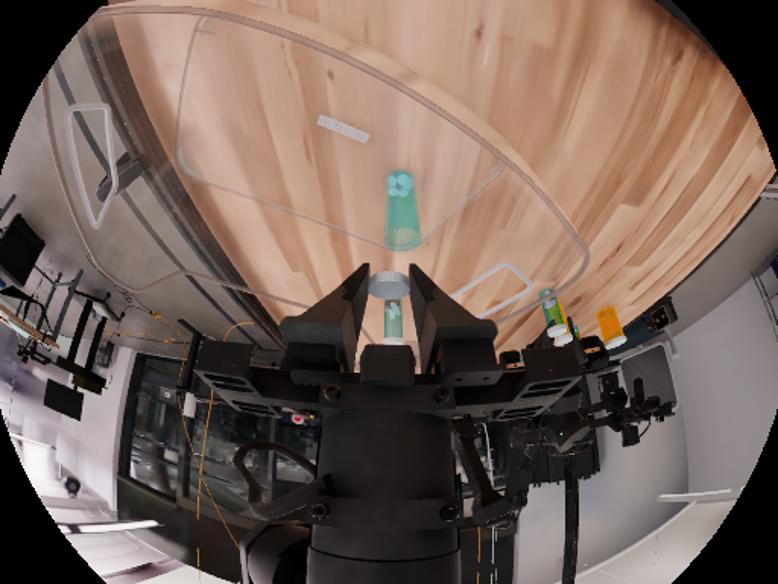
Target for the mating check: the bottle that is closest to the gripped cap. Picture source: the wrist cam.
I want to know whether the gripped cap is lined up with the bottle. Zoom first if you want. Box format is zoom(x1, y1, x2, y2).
zoom(290, 180, 450, 340)
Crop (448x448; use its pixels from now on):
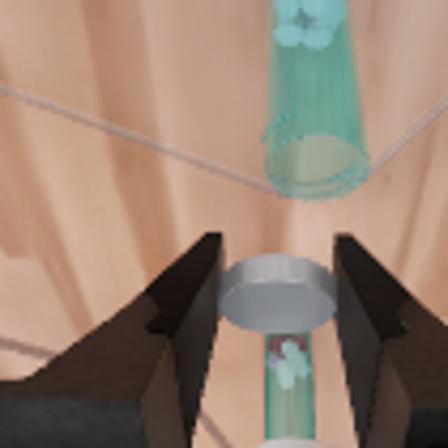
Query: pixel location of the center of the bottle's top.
(317, 169)
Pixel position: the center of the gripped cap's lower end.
(278, 283)
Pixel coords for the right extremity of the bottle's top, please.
(370, 168)
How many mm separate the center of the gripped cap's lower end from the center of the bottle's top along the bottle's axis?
16 mm
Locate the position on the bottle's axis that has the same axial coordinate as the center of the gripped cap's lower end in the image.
(319, 229)
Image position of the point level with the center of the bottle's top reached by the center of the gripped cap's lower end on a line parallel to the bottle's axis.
(277, 226)
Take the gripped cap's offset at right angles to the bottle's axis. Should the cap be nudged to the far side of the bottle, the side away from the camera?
No
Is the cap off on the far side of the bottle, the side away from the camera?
Yes
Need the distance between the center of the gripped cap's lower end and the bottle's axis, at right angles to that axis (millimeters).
22 mm
